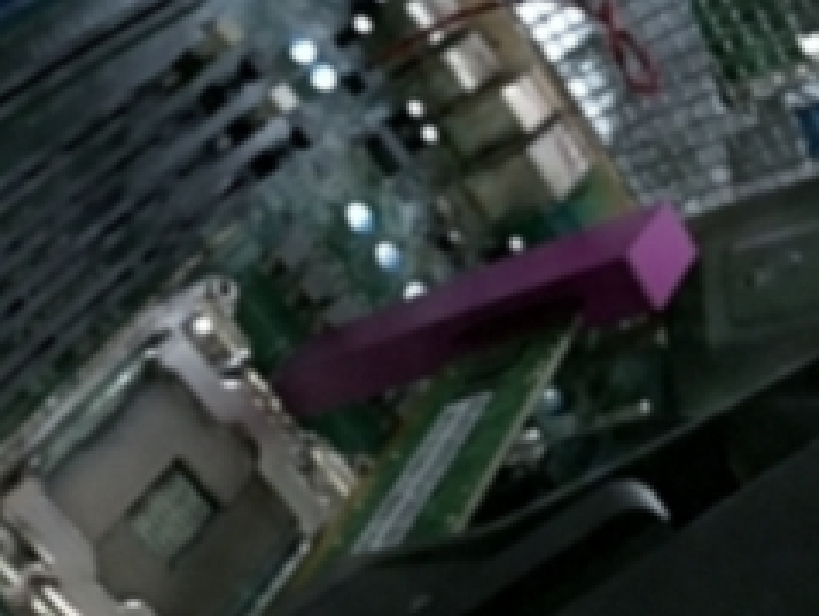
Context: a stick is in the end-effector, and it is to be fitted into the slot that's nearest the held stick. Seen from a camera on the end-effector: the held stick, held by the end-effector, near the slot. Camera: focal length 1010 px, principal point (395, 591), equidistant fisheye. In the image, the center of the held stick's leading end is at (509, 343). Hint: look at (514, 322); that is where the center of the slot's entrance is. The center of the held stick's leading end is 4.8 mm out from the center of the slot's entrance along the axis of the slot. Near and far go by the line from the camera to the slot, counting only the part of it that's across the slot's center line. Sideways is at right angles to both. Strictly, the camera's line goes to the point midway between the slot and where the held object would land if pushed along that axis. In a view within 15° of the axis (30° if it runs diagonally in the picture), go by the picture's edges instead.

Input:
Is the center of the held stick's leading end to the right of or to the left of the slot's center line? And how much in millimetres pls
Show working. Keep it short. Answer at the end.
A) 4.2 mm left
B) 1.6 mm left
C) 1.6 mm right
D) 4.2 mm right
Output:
Leading end at (509, 343), slot at (514, 322)
Gap along the axis ≈ 4.8 mm
Pushed straight in, it lands at (521, 328)
Its miss has a component of 8.7 px to the right
Scale that way ≈ 5.53 px/mm
Offset = 8.7 / 5.53 = 1.6 mm
Answer: C
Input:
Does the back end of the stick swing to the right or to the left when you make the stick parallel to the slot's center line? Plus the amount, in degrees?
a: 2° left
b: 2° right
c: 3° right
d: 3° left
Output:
d
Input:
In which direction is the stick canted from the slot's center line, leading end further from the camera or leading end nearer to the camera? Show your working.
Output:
If it were straight, the stick would be seen about 46° from end-on
It's seen about 40° from end-on
Its back end leans 46 - 40 = 6° nearer to the camera, so its leading end points further from the camera
Answer: Further
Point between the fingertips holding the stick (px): (328, 592)
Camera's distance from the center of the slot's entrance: 18.5 cm
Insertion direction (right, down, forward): [0.51, -0.71, 0.48]
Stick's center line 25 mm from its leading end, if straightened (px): (441, 429)
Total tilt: 7°
